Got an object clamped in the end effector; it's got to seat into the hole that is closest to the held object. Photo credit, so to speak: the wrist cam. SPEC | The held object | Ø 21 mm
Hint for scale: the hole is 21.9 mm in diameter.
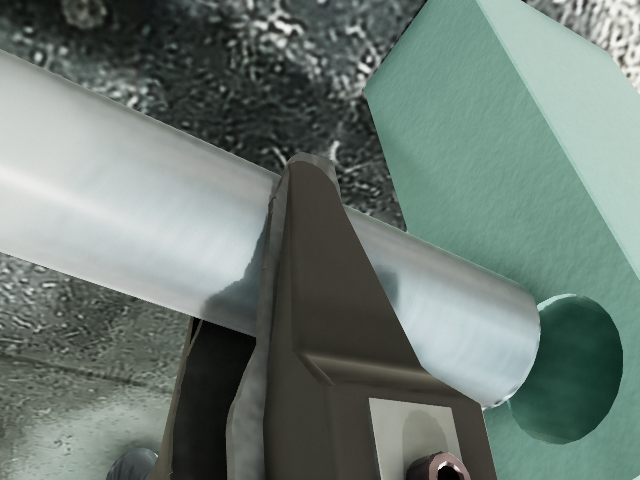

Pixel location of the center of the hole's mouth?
(558, 367)
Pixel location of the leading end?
(488, 343)
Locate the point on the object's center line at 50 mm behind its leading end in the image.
(201, 230)
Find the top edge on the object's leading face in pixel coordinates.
(509, 280)
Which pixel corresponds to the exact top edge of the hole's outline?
(578, 294)
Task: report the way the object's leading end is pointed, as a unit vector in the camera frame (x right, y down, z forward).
[0.83, 0.35, 0.43]
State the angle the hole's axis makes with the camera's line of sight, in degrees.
43°
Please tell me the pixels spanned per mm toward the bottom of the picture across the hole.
6.9
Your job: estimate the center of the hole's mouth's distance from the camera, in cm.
11.4 cm
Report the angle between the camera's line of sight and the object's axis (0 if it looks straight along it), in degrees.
50°
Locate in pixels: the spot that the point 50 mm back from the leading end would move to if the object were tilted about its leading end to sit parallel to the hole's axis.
(194, 256)
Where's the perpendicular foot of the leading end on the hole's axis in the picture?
(540, 362)
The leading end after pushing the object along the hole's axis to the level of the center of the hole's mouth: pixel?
(505, 348)
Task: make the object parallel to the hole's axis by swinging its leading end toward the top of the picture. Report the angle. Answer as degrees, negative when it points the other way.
4
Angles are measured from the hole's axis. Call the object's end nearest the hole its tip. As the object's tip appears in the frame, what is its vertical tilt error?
Tip tilted down
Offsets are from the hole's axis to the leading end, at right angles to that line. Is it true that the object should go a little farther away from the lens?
No
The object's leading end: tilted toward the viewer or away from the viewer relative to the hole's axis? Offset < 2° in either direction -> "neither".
neither
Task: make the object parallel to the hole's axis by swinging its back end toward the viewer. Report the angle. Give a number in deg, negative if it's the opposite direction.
1
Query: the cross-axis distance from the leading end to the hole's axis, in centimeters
1.2 cm
